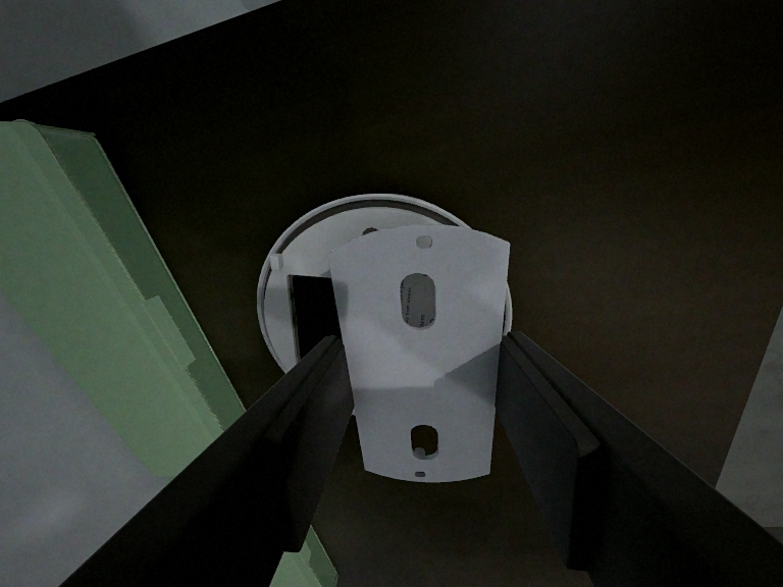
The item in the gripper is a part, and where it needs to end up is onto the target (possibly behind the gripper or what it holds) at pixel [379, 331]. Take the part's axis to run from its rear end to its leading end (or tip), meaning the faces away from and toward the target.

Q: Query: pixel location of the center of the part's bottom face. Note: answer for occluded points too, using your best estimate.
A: (421, 369)

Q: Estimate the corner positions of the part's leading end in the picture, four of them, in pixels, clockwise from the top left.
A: (416, 254), (431, 254), (425, 451), (413, 451)

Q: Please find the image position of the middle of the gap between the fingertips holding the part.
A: (421, 372)

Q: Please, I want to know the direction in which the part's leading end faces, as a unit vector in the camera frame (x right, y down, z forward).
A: [0.08, -0.39, 0.92]

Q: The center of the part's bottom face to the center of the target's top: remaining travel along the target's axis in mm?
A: 23.8 mm

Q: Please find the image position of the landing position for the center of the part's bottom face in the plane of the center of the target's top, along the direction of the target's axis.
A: (419, 329)

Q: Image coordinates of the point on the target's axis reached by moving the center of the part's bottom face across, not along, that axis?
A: (370, 371)

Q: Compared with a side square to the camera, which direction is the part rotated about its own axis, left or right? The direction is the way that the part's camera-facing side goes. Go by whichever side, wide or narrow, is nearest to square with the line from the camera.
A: right

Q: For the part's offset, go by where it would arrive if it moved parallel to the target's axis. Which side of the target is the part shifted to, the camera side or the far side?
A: The camera side, 3.0 mm.

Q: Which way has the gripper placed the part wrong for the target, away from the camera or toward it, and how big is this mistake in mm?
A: Toward the camera, 3.0 mm.

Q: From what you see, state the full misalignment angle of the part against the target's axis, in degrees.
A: 0.6
